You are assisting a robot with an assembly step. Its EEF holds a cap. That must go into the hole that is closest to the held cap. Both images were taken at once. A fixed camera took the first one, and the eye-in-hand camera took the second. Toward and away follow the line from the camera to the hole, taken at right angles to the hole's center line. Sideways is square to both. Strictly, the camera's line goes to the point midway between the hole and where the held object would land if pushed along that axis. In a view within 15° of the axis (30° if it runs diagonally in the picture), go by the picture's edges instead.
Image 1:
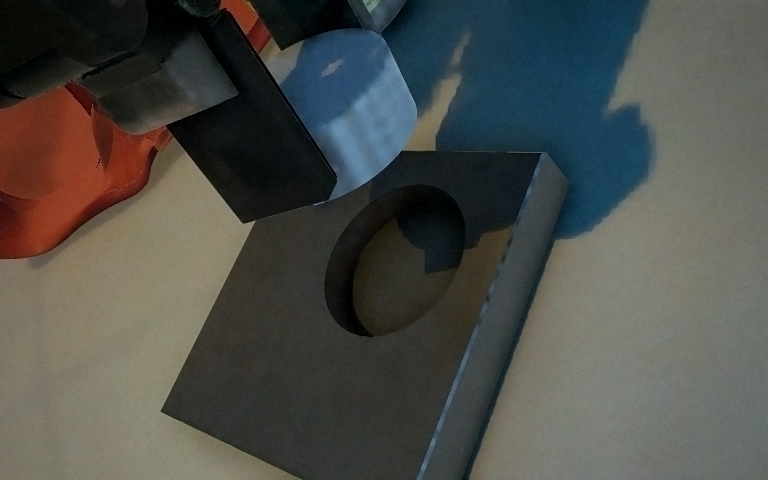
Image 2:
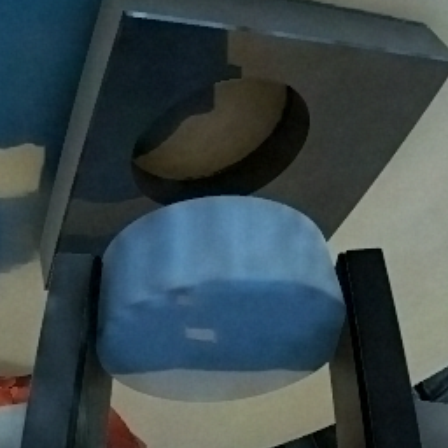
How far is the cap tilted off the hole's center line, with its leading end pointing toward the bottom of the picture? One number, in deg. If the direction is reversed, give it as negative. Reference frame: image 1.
15
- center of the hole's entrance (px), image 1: x=391, y=257
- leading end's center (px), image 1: x=332, y=142
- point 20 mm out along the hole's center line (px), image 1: x=339, y=215
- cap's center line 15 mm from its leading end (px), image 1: x=300, y=87
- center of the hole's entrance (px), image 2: x=223, y=150
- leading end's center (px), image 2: x=215, y=275
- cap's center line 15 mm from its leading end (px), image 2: x=225, y=350
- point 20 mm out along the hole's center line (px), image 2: x=256, y=224
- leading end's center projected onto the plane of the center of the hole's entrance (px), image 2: x=170, y=149
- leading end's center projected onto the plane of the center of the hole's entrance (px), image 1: x=409, y=212
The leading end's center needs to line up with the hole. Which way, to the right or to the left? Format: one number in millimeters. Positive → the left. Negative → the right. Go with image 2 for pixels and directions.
-10
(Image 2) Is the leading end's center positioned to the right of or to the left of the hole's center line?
left
